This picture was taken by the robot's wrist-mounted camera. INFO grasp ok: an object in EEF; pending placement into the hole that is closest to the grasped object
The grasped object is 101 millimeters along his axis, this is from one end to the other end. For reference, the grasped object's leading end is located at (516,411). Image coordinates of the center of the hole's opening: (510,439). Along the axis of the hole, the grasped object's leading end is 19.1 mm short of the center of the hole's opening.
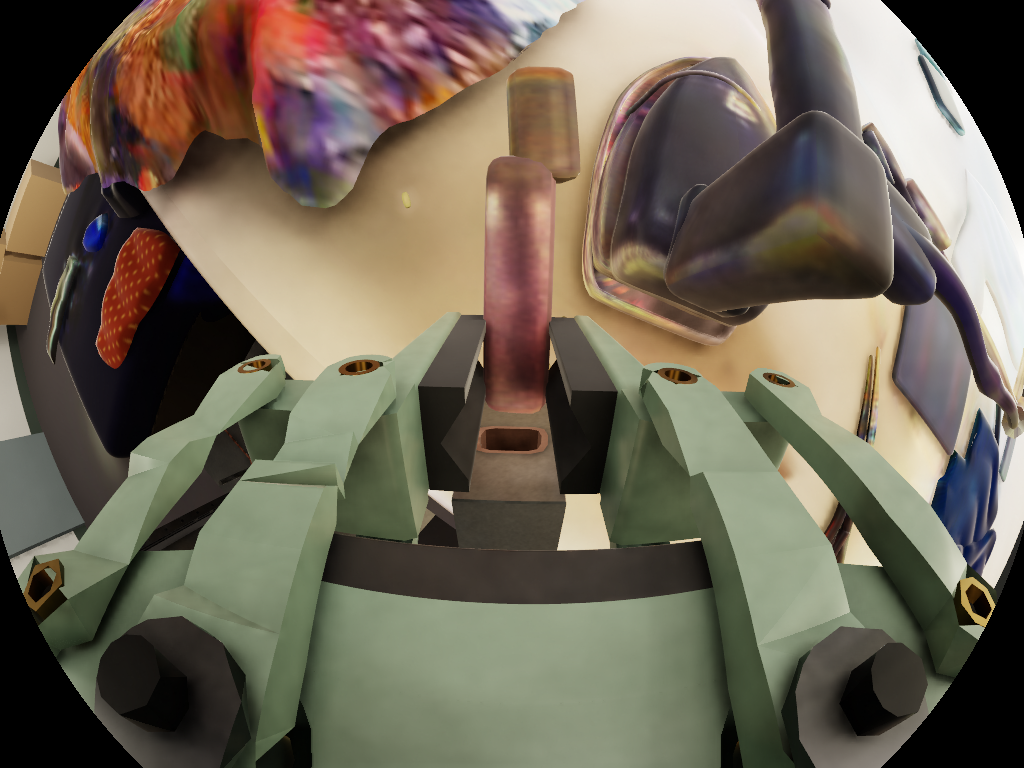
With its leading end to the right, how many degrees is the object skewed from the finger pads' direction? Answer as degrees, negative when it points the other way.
0.6
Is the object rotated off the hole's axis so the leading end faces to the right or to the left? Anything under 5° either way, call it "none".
none
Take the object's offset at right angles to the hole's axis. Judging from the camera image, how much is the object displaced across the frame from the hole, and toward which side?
1.7 mm toward the right
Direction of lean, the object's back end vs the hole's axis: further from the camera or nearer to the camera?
Further
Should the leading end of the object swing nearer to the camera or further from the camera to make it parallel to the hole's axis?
Further
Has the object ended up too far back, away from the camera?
No
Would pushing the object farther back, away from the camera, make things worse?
No
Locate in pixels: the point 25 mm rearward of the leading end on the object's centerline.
(518,327)
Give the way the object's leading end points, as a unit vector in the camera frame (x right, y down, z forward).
[-0.01, 0.95, 0.32]
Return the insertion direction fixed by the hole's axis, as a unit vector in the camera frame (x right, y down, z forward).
[-0.02, 0.84, 0.54]
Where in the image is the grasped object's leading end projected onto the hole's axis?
(511,393)
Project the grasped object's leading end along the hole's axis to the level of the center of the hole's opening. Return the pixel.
(515,458)
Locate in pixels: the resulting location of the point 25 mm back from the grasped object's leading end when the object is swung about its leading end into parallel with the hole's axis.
(519,333)
